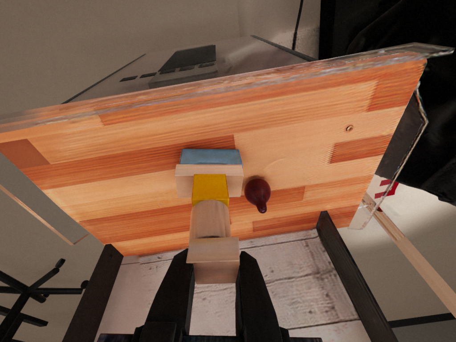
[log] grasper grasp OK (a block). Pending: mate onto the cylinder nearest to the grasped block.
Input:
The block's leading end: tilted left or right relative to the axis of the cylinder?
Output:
Right

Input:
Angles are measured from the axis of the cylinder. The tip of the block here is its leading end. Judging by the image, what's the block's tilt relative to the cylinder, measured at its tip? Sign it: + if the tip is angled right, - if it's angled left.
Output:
5°

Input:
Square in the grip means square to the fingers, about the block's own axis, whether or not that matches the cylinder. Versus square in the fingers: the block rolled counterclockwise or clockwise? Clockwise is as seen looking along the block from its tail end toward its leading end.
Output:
Counterclockwise
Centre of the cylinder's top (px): (210, 248)
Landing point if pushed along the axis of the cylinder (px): (216, 246)
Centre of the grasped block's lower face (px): (217, 250)

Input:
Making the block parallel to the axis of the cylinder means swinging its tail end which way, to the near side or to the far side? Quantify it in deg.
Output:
0°
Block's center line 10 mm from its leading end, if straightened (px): (217, 265)
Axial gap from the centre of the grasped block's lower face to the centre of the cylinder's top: 0.002 m
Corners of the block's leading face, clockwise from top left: (189, 238), (238, 236), (240, 260), (198, 261)
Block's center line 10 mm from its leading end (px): (216, 265)
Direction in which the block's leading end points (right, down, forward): [0.00, -0.63, 0.78]

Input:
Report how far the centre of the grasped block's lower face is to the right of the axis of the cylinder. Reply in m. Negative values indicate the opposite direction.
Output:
0.004

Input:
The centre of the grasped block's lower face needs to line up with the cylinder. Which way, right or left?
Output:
Left
